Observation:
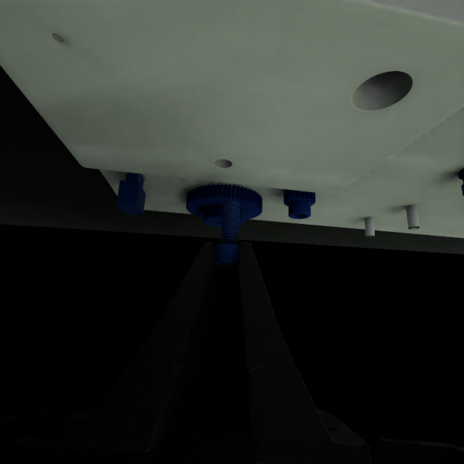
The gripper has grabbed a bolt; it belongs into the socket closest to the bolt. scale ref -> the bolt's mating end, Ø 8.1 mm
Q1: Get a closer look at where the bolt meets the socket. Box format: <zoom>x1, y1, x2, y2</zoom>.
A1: <zoom>140, 110, 310, 280</zoom>
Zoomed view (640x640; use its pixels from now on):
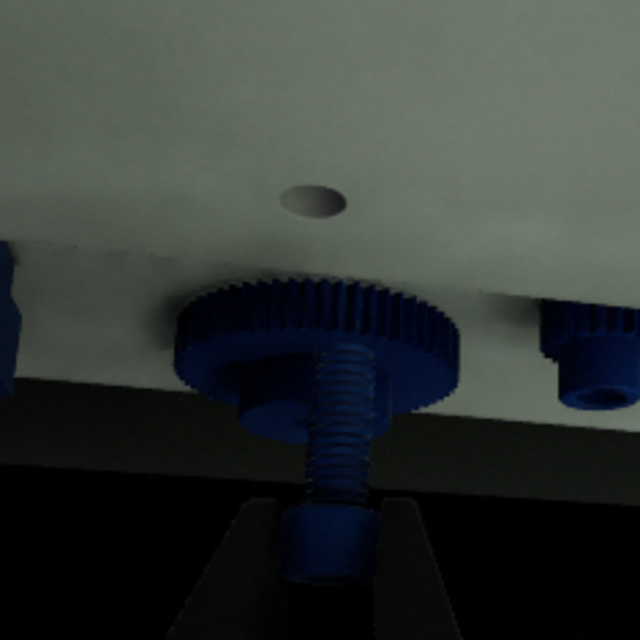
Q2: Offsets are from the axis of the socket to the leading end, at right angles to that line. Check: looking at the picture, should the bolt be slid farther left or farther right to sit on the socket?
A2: Farther left
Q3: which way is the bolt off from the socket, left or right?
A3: right
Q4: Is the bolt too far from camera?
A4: No
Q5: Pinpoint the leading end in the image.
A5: [344, 354]
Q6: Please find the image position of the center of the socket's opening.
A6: [312, 203]
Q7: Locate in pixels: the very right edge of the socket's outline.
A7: [346, 204]
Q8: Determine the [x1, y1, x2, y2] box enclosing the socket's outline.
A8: [279, 186, 345, 218]
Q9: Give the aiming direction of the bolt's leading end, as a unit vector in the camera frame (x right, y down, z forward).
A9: [0.05, -0.97, 0.23]
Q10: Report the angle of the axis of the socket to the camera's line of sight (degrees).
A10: 62°
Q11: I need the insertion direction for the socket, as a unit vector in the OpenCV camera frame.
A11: [0.04, -0.97, 0.24]
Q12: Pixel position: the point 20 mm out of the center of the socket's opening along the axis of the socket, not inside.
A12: [305, 342]
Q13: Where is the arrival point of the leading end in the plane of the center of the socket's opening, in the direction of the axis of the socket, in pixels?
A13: [351, 188]
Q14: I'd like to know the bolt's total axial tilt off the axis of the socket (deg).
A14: 1°
